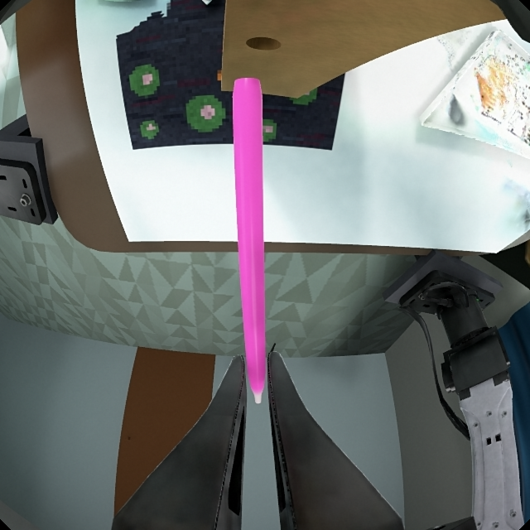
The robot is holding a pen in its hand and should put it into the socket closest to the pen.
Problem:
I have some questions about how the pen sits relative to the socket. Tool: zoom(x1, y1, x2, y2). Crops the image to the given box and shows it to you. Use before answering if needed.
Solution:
zoom(150, 10, 350, 210)
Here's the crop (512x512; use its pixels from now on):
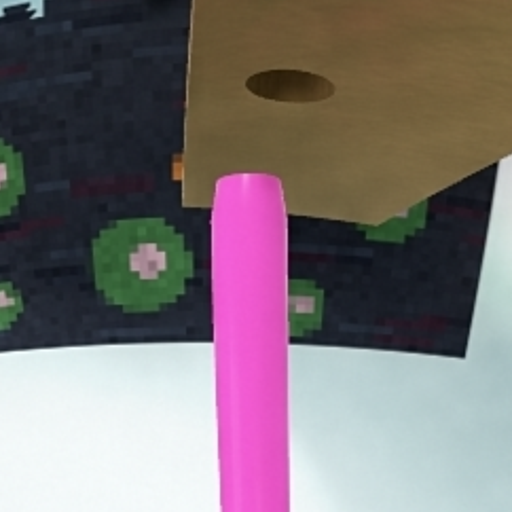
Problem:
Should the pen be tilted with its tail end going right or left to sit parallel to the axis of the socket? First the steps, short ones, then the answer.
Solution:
Leading end at (248, 181)
30 mm back along its center line: (254, 473)
If it were straight, that would be at (227, 474)
The difference has a component of 26.4 px right
At about 9.9 px/mm, that's 26.4 / 9.9 = 2.7 mm
Its tail end leans asin(2.7 / 30) = 5° that way, so its leading end points left
Final answer: Left
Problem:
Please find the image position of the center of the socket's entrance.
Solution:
(290, 86)
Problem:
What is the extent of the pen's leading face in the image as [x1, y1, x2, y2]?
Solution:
[214, 172, 282, 188]
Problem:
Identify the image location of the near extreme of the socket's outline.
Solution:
(293, 69)
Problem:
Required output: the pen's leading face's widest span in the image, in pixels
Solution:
68
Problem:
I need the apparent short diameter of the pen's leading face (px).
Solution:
16
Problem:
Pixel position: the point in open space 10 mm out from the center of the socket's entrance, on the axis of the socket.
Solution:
(282, 173)
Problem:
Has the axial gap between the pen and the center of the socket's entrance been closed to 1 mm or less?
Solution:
No
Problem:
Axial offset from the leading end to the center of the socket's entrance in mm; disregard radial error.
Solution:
11.1 mm
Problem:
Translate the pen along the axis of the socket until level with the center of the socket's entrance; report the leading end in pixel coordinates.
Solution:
(258, 84)
